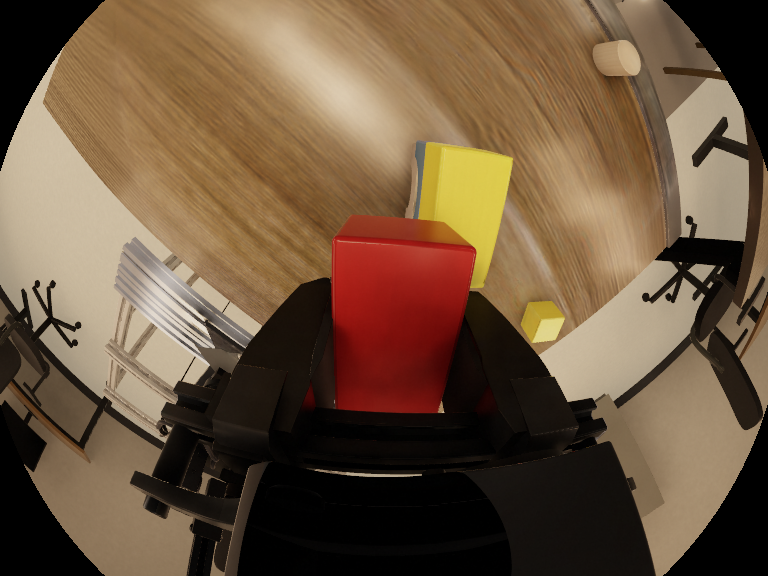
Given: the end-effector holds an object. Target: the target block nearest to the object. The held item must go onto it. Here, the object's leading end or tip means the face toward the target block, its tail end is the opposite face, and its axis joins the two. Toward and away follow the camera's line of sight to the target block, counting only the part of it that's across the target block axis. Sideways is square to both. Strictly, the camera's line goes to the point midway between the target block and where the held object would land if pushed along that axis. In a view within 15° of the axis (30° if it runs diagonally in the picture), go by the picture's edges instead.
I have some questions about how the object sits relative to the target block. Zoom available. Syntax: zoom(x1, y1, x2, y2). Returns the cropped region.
zoom(190, 90, 580, 480)
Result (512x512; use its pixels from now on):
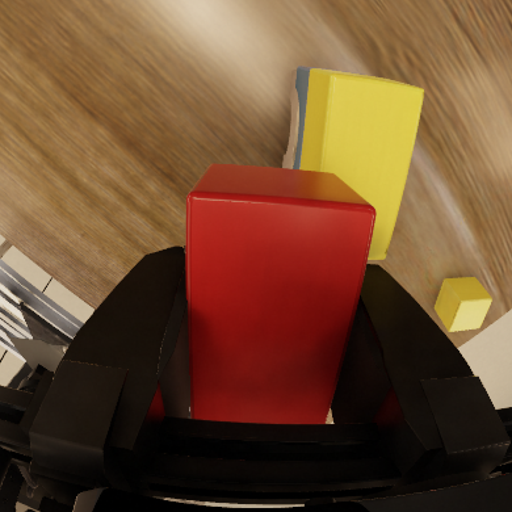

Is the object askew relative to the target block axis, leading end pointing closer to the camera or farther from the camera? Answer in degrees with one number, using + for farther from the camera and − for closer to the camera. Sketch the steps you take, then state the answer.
Leading end at (263, 283)
30 mm back along its center line: (267, 355)
If it were straight, that would be at (273, 372)
The difference has a component of 17.0 px closer to the camera
At about 3.56 px/mm, that's 17.0 / 3.56 = 4.8 mm
Its tail end leans asin(4.8 / 30) = 9° that way, so its leading end points farther from the camera
=> 9

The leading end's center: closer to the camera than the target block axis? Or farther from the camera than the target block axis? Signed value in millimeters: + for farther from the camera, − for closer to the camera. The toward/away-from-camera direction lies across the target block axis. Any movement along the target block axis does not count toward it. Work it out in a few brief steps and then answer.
Leading end at (263, 283), target block at (365, 178)
Gap along the axis ≈ 23.9 mm
Pushed straight on, it lands at (258, 239)
Its miss has a component of 12.8 px farther from the camera
Scale that way ≈ 2.89 px/mm
Offset = 12.8 / 2.89 = 4.4 mm
=> 4.4

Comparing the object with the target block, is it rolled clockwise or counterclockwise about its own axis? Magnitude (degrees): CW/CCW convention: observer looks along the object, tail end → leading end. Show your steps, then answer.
Across its leading end, its midline runs from (204, 279) to (320, 287)
Matched to the target block, that would run from (204, 280) to (320, 286)
So it's rolled about 1° clockwise
=> clockwise, 1°
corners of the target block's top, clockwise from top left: (331, 71), (427, 88), (386, 262), (305, 260)
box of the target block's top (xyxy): [305, 71, 427, 262]
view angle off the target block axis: 28°
